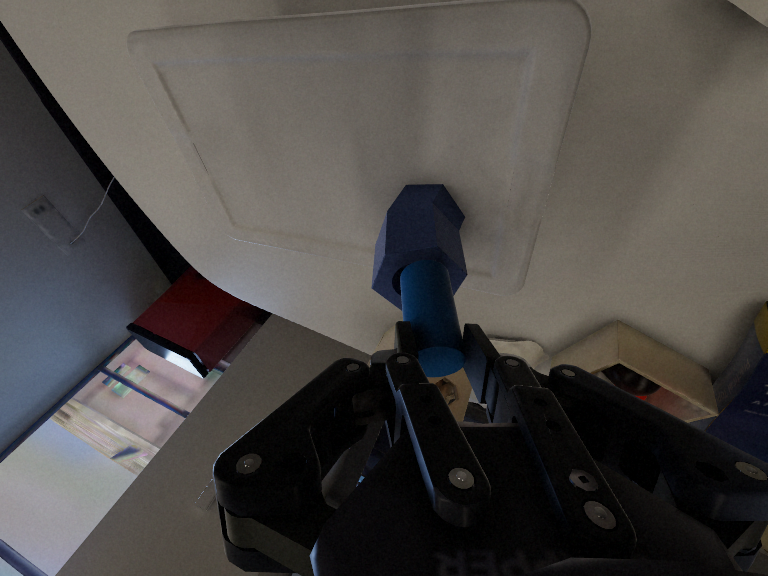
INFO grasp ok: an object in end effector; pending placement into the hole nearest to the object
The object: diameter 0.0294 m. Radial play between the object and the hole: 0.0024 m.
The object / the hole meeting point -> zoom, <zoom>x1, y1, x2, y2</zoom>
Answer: <zoom>350, 140, 580, 370</zoom>
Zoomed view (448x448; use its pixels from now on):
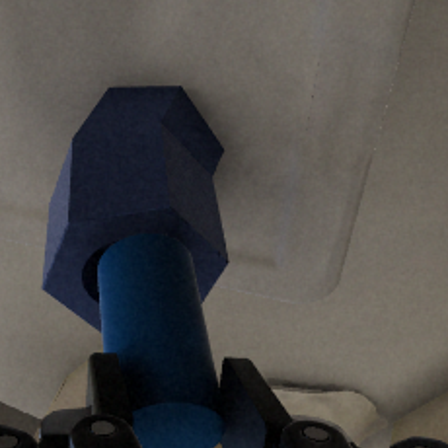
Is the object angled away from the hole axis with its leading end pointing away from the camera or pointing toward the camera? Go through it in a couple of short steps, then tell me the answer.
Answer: Leading end at x=144, y=267
50 mm back along its center line: x=163, y=404
If it were straight, that would be at x=153, y=401
The difference has a component of 3.7 px away from the camera
At about 2.21 px/mm, that's 3.7 / 2.21 = 1.7 mm
Its rear end leans asin(1.7 / 50) = 2° that way, so its leading end points toward the camera
Final answer: toward
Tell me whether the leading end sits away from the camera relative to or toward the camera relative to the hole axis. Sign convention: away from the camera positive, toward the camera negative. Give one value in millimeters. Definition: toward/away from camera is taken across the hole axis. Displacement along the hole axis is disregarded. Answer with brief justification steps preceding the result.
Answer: Leading end at x=144, y=267, hole at x=132, y=277
Gap along the axis ≈ 8.6 mm
Pushed straight in, it lands at x=143, y=248
Its miss has a component of 28.0 px toward the camera
Scale that way ≈ 2.21 px/mm
Offset = 28.0 / 2.21 = 12.7 mm
Final answer: -12.7
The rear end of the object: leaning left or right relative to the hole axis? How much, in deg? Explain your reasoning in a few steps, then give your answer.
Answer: Leading end at x=144, y=267
50 mm back along its center line: x=163, y=404
If it were straight, that would be at x=153, y=401
The difference has a component of 10.1 px right
At about 3.89 px/mm, that's 10.1 / 3.89 = 2.6 mm
Its rear end leans asin(2.6 / 50) = 3° that way, so its leading end points left
Final answer: right, 3 degrees
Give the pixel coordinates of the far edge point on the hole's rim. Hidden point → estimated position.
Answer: x=135, y=311
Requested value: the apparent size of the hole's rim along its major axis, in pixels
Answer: 103 px
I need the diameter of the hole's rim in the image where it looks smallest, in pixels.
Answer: 72 px
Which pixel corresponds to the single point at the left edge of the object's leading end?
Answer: x=97, y=271
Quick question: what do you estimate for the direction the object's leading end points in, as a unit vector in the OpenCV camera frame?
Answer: [-0.02, -0.73, 0.68]
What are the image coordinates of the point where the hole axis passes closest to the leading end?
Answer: x=133, y=295
